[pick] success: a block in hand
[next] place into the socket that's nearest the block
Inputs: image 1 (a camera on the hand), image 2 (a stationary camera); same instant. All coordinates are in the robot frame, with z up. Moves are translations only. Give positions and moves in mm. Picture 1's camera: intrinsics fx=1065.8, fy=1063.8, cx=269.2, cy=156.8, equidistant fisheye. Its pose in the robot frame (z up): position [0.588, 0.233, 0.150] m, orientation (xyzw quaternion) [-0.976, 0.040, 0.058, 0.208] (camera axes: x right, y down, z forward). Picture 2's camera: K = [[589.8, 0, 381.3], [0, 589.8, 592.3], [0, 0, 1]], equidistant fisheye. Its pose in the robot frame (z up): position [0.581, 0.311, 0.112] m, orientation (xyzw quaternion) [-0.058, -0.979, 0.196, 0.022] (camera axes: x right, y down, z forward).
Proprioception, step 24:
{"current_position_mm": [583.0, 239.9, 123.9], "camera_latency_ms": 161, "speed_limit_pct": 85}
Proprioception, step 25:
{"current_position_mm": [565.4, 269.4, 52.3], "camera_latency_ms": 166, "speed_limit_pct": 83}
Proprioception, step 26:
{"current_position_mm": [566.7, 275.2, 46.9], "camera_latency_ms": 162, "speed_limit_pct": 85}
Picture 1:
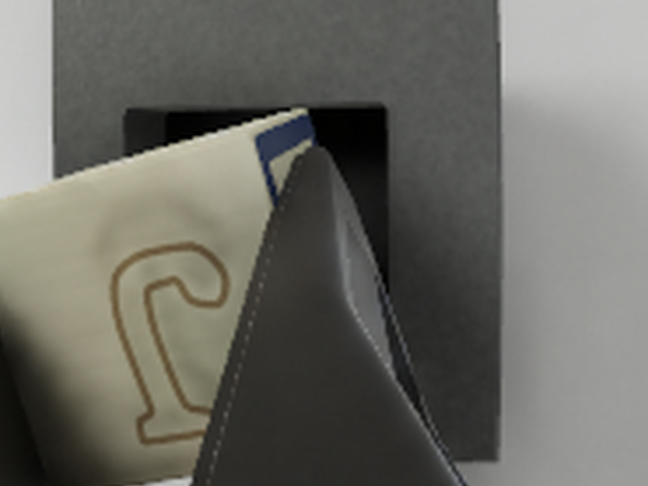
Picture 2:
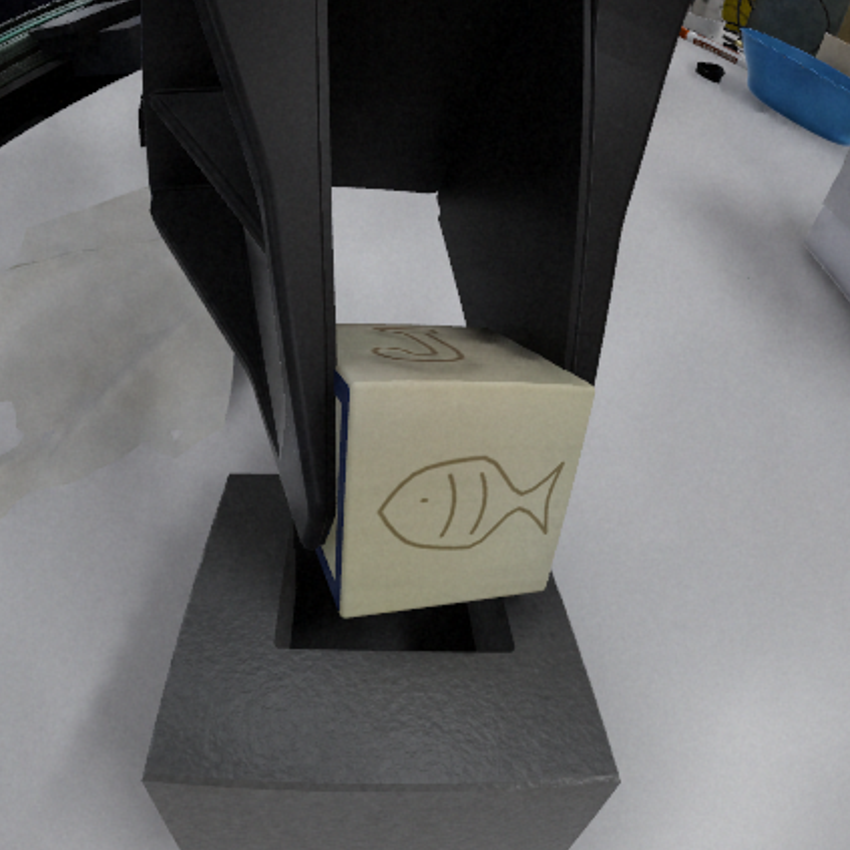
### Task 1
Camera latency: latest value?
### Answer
162 ms

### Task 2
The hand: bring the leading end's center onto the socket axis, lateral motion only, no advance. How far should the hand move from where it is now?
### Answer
[3.2, 1.8, 1.2]

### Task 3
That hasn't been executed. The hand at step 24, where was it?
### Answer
[583.0, 239.9, 123.9]

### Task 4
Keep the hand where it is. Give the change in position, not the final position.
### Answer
[0.0, 0.0, 0.0]
